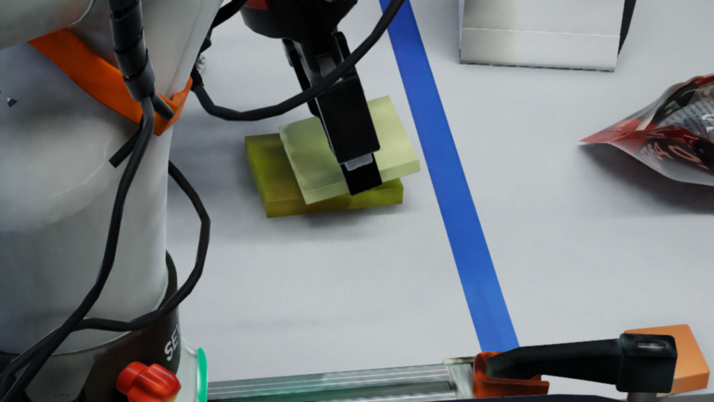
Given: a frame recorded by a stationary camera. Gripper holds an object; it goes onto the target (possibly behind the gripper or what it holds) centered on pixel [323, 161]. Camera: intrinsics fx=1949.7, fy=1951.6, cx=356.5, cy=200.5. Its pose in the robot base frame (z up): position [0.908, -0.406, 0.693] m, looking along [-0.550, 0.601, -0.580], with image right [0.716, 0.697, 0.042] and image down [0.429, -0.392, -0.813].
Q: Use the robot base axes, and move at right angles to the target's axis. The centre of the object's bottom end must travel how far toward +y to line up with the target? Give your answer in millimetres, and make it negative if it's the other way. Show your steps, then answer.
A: Move to the right ≈ -17.0 mm, along [0.73, 0.69, 0.00]
Move away from the viewer ≈ 15.9 mm, along [-0.69, 0.73, 0.00]
y: -17.0 × 0.69 + 15.9 × 0.73 = -0.1 mm
Answer: -0.1

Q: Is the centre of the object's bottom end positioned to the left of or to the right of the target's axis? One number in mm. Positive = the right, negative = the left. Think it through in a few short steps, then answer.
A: Lower end at x=349, y=154, target at x=323, y=161
Gap along the axis ≈ 16.9 mm
Pushed straight on, it lands at x=348, y=176
Its miss has a component of 26.0 px to the right
Scale that way ≈ 1.52 px/mm
Offset = 26.0 / 1.52 = 17.1 mm
Answer: 17.1

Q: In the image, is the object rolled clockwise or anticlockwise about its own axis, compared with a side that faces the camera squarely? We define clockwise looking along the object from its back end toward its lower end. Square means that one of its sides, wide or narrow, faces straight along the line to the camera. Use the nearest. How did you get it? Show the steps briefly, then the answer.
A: Across its lower end, its midline runs from x=293, y=170 to x=405, y=138
Square to the camera, that would run from x=291, y=166 to x=406, y=143
So it's rolled about 7° anticlockwise
Answer: anticlockwise

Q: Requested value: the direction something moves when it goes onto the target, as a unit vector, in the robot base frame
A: [0.00, 0.00, -1.00]

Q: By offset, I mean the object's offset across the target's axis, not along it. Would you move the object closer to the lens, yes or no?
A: No

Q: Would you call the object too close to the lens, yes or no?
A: Yes

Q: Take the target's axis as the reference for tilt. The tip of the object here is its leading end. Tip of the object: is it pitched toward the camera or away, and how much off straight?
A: Away, 3°

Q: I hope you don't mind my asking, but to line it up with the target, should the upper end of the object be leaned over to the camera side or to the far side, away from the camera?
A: Far side

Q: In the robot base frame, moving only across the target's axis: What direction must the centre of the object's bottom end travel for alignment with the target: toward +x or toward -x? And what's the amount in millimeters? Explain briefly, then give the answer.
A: Move to the right ≈ -17.0 mm, along [0.73, 0.69, 0.00]
Move away from the viewer ≈ 15.9 mm, along [-0.69, 0.73, 0.00]
x: -17.0 × 0.73 + 15.9 × -0.69 = -23.4 mm
Answer: -x, 23.4 mm

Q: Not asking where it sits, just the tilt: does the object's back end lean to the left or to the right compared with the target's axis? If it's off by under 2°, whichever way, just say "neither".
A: left

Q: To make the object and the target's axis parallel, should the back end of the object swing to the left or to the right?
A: right
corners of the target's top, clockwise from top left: x=244, y=135, x=375, y=123, x=404, y=187, x=267, y=201
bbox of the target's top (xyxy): [244, 123, 404, 201]
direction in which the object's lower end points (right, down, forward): [0.16, 0.77, 0.62]
